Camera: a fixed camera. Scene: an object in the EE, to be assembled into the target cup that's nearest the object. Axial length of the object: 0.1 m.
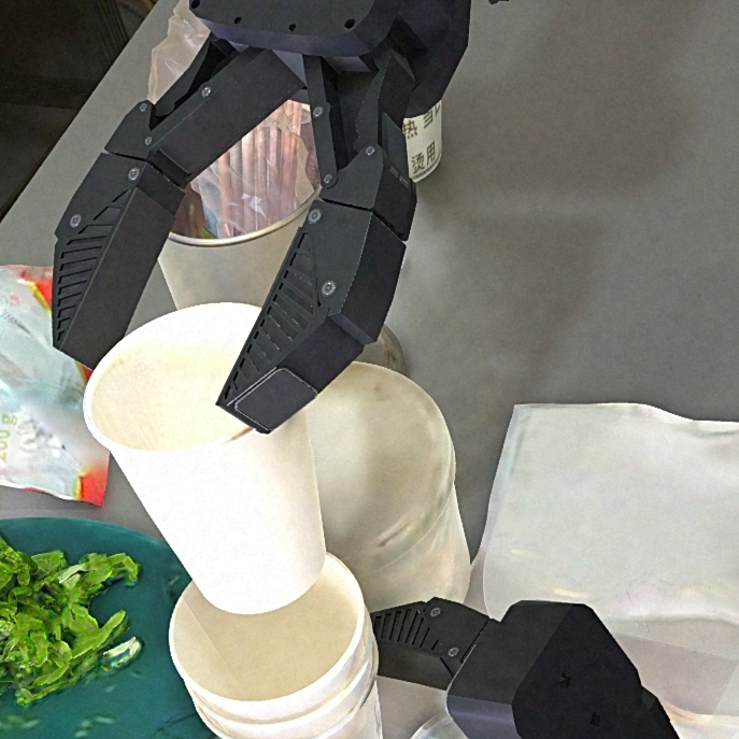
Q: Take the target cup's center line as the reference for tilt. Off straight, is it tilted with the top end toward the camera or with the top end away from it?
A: Top away
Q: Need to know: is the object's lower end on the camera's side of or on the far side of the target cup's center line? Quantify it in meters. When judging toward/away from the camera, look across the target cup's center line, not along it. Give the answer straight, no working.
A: far side, 0.0121 m
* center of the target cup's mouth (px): (264, 620)
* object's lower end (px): (261, 563)
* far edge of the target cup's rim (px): (236, 552)
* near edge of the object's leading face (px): (280, 608)
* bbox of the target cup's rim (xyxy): [174, 544, 357, 701]
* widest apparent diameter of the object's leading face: 133 px
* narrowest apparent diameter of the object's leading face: 93 px
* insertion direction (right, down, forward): [0.27, 0.59, 0.76]
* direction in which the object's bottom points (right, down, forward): [0.28, 0.67, 0.69]
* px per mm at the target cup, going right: 2.5
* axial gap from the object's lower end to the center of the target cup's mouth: 0.0188 m
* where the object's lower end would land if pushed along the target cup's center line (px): (272, 590)
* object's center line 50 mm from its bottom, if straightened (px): (228, 485)
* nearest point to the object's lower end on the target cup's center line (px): (253, 593)
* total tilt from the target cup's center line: 6°
